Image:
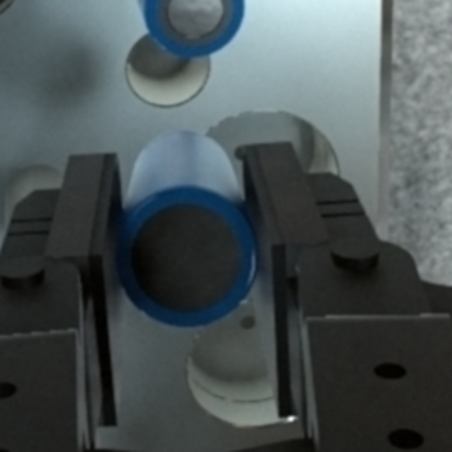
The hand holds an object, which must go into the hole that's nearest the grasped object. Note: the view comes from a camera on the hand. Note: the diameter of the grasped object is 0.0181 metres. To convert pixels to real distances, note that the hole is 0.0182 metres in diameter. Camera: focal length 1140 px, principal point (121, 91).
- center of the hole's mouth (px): (168, 67)
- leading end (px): (182, 179)
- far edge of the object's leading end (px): (199, 226)
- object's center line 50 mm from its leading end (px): (185, 236)
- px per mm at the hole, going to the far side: 4.1
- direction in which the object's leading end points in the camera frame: [0.05, -0.08, 1.00]
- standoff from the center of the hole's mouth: 54.7 mm
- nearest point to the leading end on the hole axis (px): (211, 177)
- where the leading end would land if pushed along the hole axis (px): (145, 69)
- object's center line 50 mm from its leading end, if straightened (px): (238, 341)

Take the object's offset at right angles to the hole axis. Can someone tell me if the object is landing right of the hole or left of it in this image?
It's landing left of it.

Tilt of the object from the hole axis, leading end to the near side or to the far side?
far side

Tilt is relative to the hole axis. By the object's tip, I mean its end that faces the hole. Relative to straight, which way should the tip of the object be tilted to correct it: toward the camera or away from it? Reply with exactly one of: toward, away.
toward

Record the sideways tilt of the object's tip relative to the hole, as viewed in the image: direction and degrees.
Right, 2°

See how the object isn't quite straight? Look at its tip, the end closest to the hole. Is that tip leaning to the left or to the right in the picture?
Right
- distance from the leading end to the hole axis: 5.2 mm
